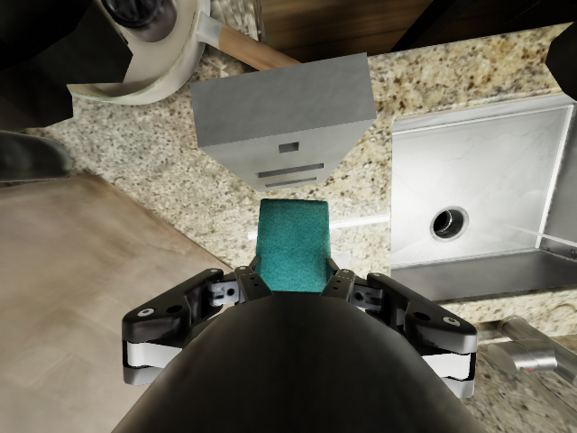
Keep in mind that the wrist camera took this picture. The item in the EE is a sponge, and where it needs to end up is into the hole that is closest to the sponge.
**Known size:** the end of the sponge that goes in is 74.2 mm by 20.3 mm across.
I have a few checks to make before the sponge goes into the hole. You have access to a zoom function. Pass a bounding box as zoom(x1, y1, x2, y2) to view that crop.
zoom(160, 140, 330, 310)
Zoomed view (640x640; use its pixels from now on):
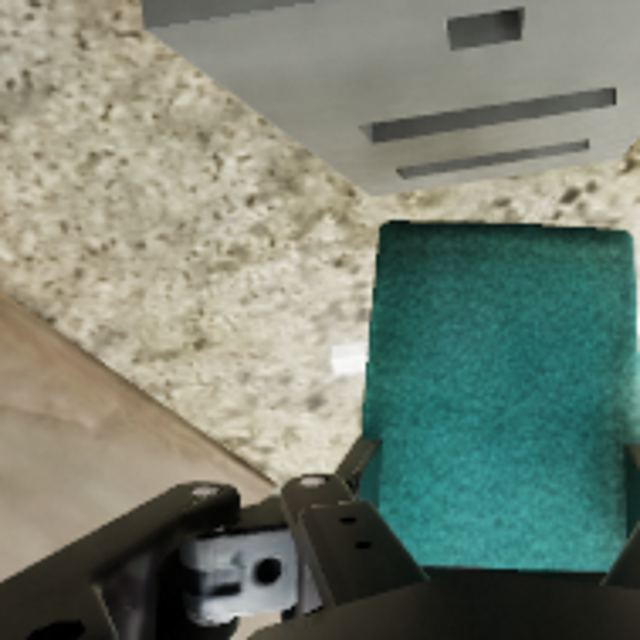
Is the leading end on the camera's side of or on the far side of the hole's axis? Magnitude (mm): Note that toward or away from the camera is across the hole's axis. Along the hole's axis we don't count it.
Unclear from this view: probably between 12.0 mm to the camera's side and 3.0 mm to the far side. A closer look or another angle would help.
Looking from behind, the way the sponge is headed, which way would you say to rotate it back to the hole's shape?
Counterclockwise.
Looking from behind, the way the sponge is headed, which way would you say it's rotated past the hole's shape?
Clockwise.
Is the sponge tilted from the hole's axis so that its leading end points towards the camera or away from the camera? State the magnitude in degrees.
15° away
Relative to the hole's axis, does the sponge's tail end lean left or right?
left
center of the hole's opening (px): [491, 115]
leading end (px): [509, 232]
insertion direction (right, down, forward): [-0.15, -0.99, 0.02]
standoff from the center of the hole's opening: 34.1 mm
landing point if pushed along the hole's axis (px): [491, 115]
